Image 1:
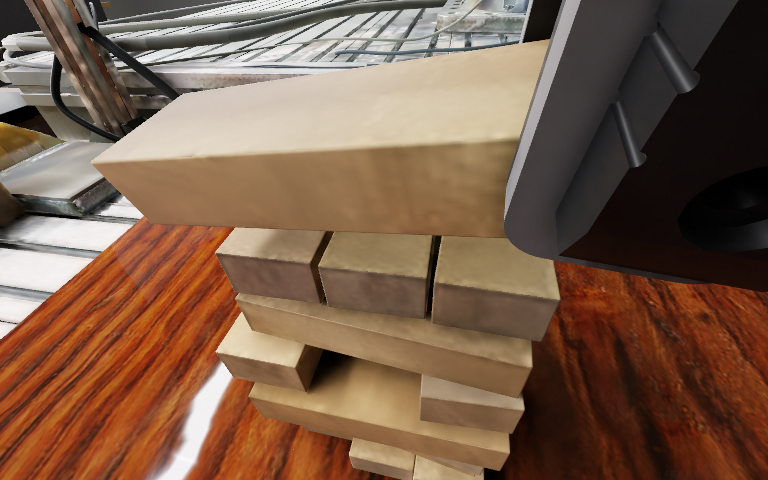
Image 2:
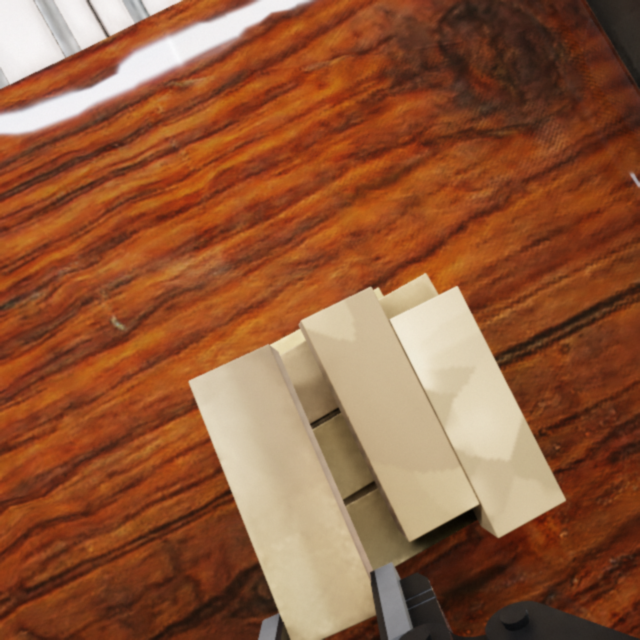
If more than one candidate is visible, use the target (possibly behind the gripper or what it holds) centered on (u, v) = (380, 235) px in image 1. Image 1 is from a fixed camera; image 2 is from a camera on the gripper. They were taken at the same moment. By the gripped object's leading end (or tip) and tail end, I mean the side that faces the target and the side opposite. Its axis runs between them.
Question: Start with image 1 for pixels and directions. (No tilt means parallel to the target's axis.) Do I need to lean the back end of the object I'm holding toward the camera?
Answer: No.
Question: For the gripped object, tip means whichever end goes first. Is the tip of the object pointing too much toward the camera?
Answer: No
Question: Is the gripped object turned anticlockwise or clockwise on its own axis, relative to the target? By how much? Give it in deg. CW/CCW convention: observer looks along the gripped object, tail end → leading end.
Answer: 0°
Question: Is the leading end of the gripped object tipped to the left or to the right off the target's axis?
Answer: right
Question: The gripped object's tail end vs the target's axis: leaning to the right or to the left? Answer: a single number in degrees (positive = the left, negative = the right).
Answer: 11
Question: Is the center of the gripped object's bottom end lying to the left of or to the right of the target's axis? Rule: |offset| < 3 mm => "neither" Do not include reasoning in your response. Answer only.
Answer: left
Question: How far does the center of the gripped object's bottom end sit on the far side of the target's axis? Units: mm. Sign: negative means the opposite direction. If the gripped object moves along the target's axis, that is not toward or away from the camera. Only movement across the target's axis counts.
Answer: -9
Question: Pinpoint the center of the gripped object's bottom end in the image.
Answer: [341, 182]
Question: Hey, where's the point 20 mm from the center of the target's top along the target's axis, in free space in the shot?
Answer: [375, 161]
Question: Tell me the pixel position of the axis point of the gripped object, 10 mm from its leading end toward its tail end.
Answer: [321, 133]
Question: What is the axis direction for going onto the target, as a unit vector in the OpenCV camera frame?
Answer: [0.05, 0.76, 0.65]
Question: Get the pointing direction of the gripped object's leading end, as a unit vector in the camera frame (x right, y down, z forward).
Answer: [0.23, 0.67, 0.70]
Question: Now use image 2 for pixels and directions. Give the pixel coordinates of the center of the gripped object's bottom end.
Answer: [289, 485]
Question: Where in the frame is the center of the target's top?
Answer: [322, 466]
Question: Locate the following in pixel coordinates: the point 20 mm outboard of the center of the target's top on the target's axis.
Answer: [328, 477]
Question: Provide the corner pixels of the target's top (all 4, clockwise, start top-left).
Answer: [270, 446], [342, 414], [374, 486], [302, 520]
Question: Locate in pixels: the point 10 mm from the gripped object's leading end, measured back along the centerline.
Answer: [284, 488]
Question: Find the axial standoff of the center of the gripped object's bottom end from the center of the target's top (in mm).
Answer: 21 mm
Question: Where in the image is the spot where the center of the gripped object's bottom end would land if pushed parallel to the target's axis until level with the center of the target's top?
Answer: [287, 473]
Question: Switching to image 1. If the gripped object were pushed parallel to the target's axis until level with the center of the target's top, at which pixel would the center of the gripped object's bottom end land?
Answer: [353, 265]
